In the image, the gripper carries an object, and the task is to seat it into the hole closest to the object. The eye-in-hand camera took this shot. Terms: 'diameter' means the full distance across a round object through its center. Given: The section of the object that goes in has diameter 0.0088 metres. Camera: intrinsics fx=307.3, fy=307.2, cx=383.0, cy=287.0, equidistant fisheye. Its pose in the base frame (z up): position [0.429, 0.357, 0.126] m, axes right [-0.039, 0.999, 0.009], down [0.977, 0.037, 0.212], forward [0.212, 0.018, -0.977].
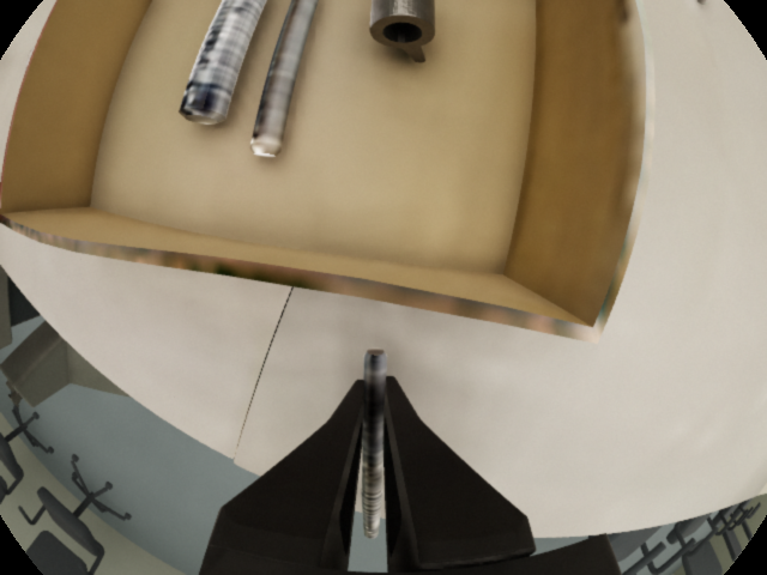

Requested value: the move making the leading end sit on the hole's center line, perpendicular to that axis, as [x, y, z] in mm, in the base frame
[0.0, 4.9, -0.2]

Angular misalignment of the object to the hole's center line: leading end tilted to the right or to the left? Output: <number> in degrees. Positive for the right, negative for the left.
0

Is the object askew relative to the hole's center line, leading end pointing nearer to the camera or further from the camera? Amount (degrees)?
Nearer, 3°

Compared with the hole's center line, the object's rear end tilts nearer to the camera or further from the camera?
Further

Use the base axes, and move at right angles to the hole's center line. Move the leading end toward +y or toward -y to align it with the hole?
+y

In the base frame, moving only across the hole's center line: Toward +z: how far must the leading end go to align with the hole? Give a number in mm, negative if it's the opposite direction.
-0.2

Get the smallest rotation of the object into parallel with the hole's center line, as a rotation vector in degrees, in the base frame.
[0, -3, 0]

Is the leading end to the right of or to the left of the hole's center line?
Left

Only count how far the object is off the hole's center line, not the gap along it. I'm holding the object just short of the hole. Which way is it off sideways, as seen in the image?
Left.

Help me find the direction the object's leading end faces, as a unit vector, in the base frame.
[-1.00, 0.00, 0.06]

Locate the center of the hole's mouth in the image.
(402, 32)

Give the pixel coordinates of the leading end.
(375, 351)

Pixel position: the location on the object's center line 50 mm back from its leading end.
(372, 451)

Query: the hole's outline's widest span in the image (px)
40 px

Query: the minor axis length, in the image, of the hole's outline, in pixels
20 px

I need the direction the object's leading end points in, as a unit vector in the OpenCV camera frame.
[0.04, -0.96, -0.27]

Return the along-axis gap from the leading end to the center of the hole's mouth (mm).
114.6 mm

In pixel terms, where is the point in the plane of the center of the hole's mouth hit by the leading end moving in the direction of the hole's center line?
(388, 31)
